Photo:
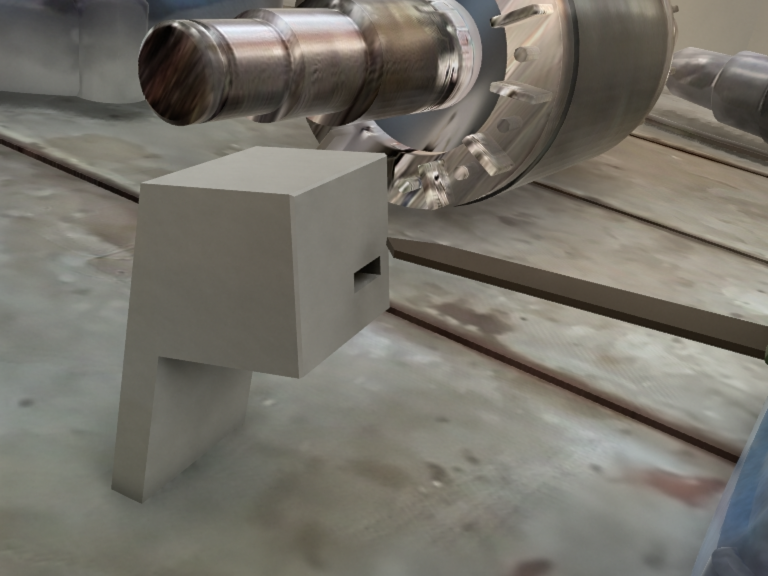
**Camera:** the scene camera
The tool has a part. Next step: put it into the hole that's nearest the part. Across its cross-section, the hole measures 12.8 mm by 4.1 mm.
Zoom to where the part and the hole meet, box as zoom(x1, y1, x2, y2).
zoom(290, 150, 550, 410)
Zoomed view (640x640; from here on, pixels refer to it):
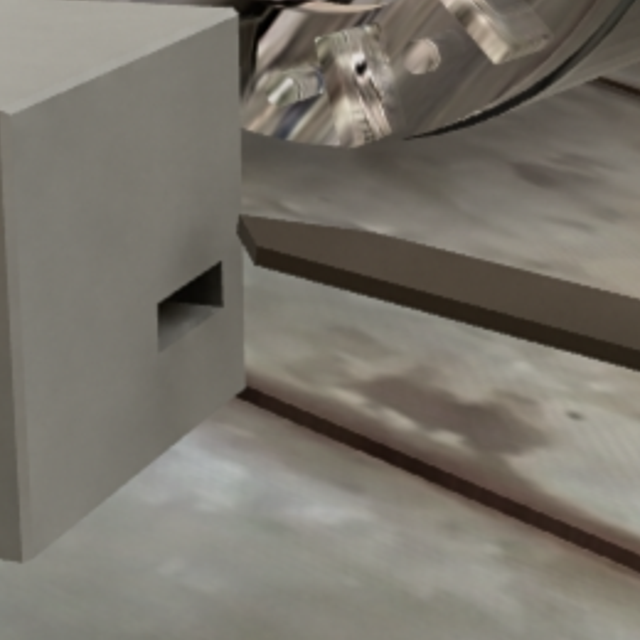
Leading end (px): x=233, y=226
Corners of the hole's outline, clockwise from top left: x=156, y=303, x=222, y=259, x=223, y=307, x=158, y=354
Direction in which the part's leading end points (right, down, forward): [-0.91, -0.26, 0.31]
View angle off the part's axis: 71°
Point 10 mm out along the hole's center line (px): x=307, y=318
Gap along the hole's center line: 4 mm
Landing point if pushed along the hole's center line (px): x=184, y=221

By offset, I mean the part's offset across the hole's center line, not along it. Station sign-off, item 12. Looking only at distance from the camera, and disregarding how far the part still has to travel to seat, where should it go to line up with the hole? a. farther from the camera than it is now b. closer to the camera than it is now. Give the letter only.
a

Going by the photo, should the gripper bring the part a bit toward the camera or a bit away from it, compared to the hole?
A bit away from the camera, 3 mm.

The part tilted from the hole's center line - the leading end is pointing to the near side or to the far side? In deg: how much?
Near side, 4°

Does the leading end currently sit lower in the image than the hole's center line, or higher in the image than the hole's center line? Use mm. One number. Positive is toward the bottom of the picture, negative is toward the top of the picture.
-7

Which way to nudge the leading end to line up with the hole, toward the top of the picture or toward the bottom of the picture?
Down
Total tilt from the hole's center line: 9°
